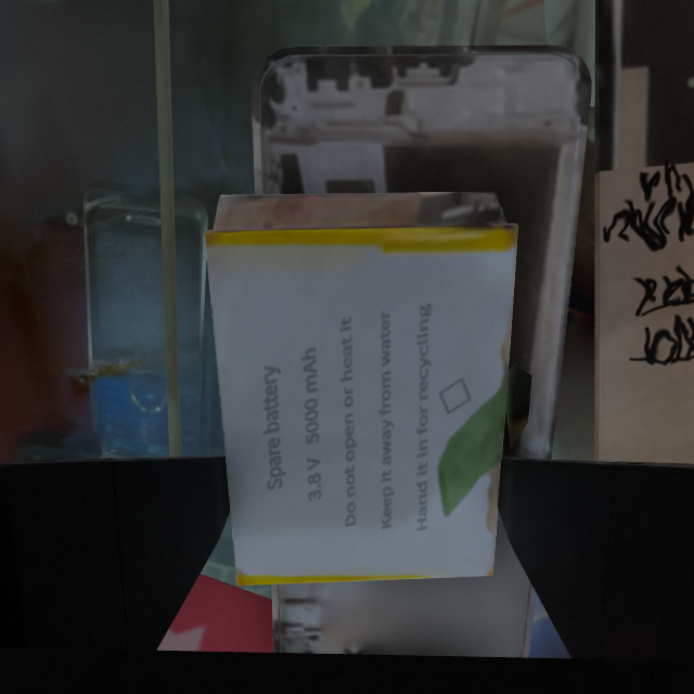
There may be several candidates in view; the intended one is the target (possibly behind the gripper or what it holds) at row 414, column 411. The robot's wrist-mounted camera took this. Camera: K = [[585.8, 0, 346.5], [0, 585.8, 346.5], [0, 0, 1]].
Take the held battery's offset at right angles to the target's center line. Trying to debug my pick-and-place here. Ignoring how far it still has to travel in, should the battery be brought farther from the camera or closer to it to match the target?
Farther
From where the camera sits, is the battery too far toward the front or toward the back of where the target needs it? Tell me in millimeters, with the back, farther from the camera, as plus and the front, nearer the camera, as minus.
-6.5 mm
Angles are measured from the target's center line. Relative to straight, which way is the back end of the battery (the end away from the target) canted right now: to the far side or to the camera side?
Far side
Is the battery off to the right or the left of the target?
It's off to the left.
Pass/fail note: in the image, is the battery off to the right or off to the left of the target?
Off to the left
